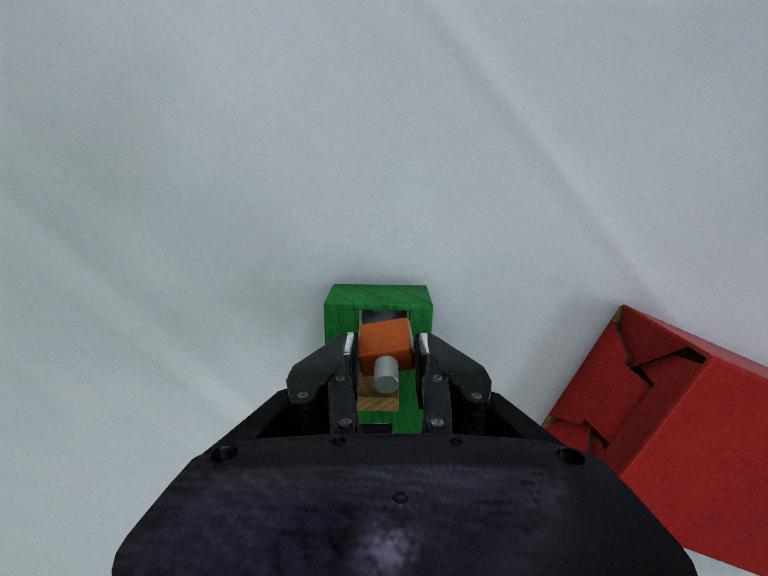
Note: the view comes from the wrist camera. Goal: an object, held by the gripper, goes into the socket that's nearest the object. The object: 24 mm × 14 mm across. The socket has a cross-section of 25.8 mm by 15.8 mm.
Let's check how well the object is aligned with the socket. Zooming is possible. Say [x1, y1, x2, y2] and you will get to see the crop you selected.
[320, 210, 480, 370]
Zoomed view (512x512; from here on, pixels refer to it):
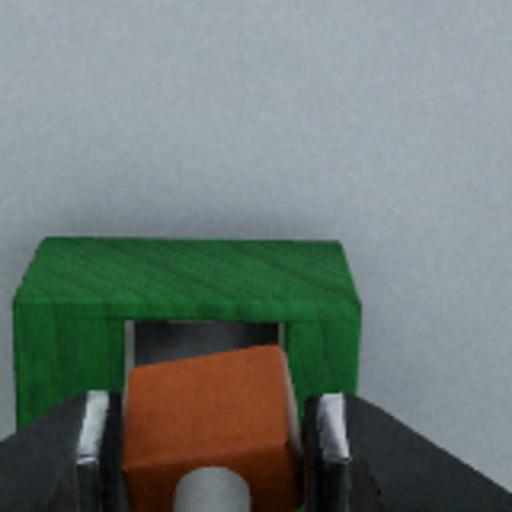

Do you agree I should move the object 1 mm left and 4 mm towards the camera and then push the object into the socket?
Not yet. That move goes the wrong way. Tilt the object's rear end 13 degrees towards the camera, pivoting on its leading end. Turn it 12 degrees clockwise, as seen from its rear end. Move the object 1 mm left and 4 mm away from the camera. Then guide it straight in.

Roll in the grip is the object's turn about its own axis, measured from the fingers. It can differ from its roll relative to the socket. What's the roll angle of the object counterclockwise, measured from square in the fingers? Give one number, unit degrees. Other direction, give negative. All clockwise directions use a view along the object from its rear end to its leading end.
12

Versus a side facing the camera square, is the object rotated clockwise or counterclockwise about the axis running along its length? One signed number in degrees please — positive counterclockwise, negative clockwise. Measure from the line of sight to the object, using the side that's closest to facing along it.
11

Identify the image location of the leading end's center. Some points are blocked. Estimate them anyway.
[211, 385]

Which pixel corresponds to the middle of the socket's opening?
[204, 368]

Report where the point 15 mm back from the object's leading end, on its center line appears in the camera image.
[211, 450]

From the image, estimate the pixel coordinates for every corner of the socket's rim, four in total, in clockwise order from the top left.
[122, 320], [286, 322], [283, 416], [123, 413]

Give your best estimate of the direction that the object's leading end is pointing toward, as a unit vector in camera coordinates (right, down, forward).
[0.00, -0.50, 0.87]

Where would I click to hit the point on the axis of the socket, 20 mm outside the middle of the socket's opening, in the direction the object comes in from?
[202, 421]

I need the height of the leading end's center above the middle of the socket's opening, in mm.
16

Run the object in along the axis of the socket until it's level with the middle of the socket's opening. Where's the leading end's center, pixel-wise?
[212, 346]

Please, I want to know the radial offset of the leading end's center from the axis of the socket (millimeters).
4
